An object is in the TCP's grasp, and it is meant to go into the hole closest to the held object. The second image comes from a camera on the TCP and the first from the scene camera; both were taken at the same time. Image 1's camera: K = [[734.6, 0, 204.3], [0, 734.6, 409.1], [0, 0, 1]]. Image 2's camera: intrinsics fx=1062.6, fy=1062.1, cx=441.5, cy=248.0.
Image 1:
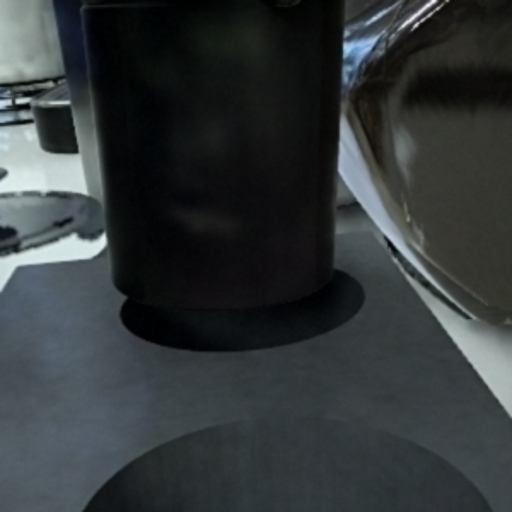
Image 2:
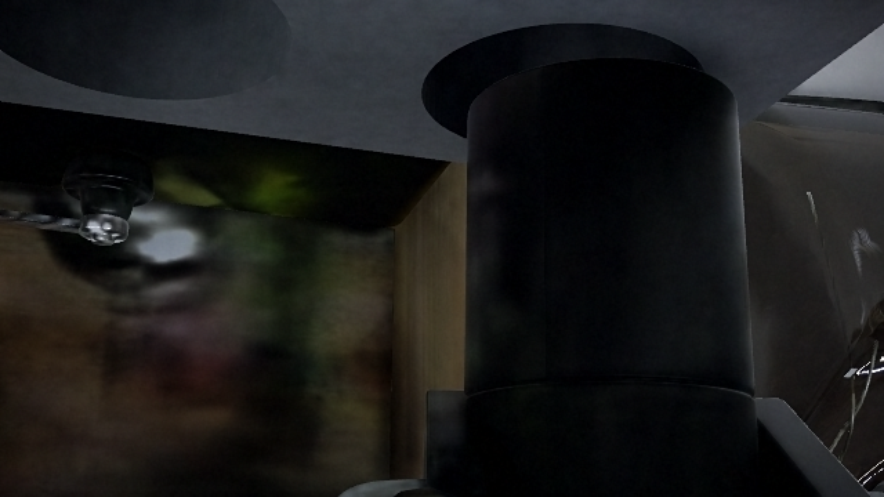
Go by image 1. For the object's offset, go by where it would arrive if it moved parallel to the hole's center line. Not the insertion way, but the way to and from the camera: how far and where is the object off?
5.2 mm too far from the camera

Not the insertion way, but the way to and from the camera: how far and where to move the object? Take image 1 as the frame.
5.2 mm closer to the camera

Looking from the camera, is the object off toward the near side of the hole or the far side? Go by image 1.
Far side

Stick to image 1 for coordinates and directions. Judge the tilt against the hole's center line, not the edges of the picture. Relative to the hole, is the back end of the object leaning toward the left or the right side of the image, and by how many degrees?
Toward the right side, 3 degrees

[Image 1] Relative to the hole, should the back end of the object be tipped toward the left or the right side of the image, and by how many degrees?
Toward the left side, 3 degrees

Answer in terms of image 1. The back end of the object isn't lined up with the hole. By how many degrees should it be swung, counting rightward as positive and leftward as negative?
-3°

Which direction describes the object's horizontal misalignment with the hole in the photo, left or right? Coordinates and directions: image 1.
Left

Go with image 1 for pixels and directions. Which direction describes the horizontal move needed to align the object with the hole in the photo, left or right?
Right
